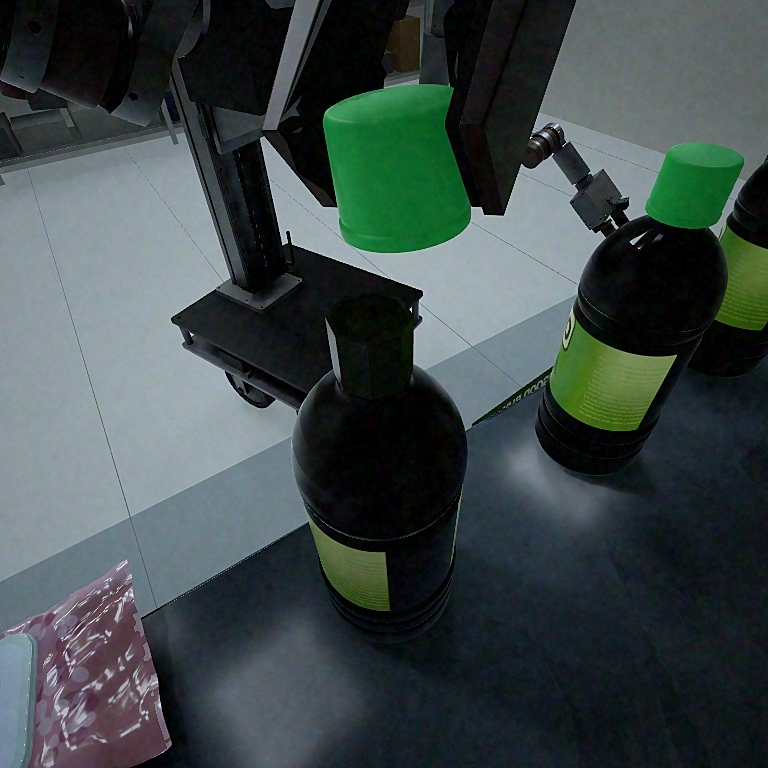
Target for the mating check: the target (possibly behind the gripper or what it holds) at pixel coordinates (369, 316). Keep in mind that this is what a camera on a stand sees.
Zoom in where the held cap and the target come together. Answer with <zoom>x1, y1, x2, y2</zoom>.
<zoom>240, 40, 690, 490</zoom>
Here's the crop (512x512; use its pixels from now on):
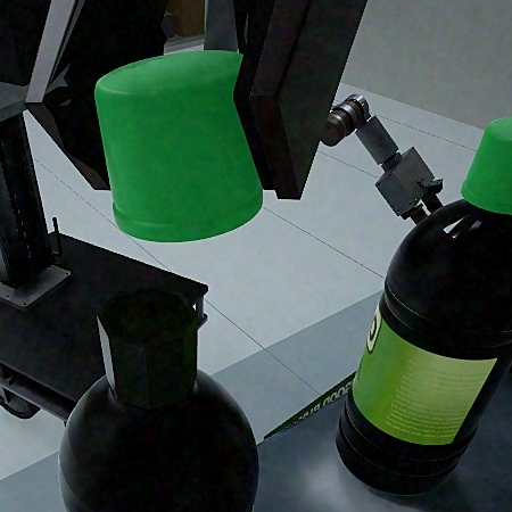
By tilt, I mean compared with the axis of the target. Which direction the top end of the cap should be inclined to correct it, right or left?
It should be inclined to the right.
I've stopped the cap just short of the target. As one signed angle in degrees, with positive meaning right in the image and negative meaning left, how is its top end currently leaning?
-5.5°
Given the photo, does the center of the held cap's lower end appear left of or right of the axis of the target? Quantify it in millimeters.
10 mm right
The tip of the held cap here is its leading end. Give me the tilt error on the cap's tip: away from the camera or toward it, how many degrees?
Toward the camera, 3.9°
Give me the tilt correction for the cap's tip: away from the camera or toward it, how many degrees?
Away from the camera, 3.9°
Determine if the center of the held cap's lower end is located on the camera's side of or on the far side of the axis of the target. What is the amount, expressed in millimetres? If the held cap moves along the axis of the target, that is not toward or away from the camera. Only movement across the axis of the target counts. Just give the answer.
3 mm to the camera's side
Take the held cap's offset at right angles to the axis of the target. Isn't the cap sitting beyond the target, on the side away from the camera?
No
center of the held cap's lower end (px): (187, 207)
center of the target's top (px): (147, 314)
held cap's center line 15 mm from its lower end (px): (179, 130)
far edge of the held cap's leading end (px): (184, 179)
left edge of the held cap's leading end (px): (115, 218)
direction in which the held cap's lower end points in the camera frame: [0.13, 0.73, 0.67]
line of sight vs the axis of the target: 52.3°
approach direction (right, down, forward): [0.04, 0.69, 0.72]
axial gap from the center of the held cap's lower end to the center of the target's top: 29 mm
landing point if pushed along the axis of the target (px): (188, 319)
